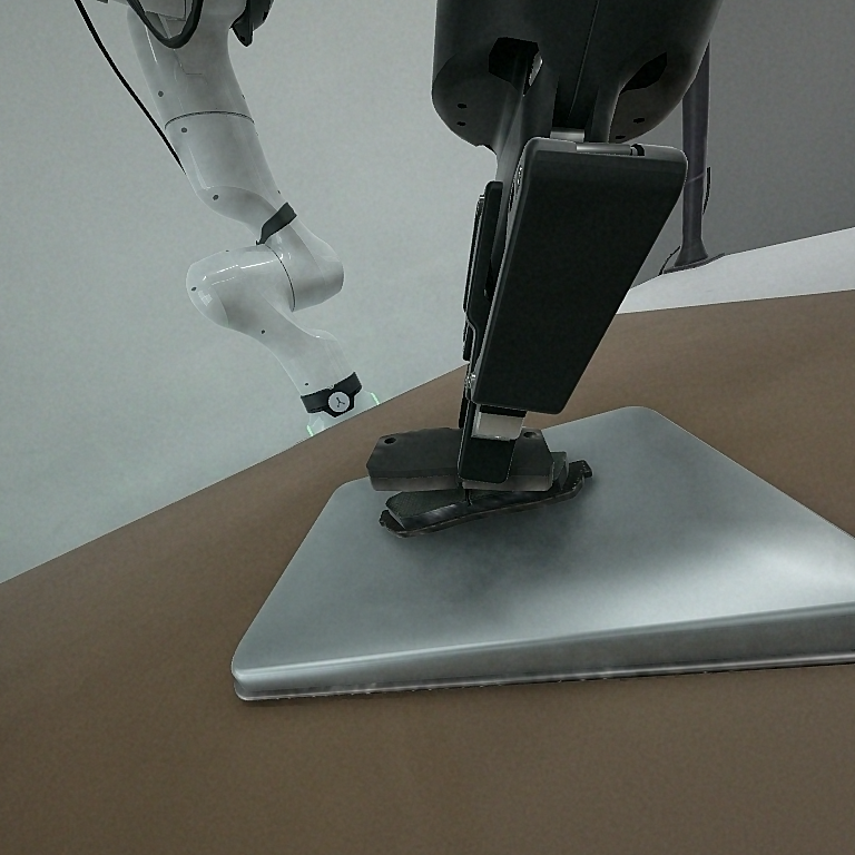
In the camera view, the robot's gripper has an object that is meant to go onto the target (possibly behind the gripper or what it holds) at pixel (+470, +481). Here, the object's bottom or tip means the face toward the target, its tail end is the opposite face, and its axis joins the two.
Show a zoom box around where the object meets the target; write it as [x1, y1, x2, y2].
[240, 270, 640, 670]
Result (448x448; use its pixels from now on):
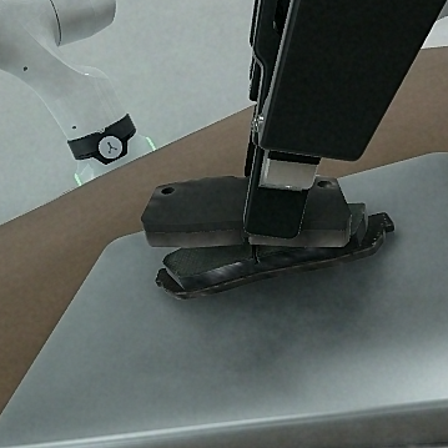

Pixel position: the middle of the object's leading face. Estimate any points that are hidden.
(243, 229)

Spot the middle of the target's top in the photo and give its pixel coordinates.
(258, 236)

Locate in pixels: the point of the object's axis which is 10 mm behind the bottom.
(241, 211)

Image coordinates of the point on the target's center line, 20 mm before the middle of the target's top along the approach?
(245, 201)

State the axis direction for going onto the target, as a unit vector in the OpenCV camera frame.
[0.35, 0.86, 0.36]

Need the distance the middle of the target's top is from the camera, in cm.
16.8 cm

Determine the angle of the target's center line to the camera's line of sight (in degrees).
56 degrees

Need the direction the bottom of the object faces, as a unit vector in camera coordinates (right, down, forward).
[0.13, 0.88, 0.45]

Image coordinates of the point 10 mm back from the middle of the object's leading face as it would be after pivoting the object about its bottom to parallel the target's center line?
(236, 211)

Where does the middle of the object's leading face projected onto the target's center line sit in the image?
(251, 216)

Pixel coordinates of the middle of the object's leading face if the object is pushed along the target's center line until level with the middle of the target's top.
(251, 249)

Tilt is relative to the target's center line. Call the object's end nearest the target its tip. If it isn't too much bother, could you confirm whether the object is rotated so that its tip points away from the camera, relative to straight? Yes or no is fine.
Yes

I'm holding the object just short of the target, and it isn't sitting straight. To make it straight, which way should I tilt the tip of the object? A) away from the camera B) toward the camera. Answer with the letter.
B

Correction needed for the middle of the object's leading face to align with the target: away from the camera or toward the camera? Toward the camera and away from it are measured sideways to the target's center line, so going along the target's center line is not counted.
Away

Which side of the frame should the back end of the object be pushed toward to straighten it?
Left

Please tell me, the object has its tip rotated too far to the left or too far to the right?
Too far to the left.
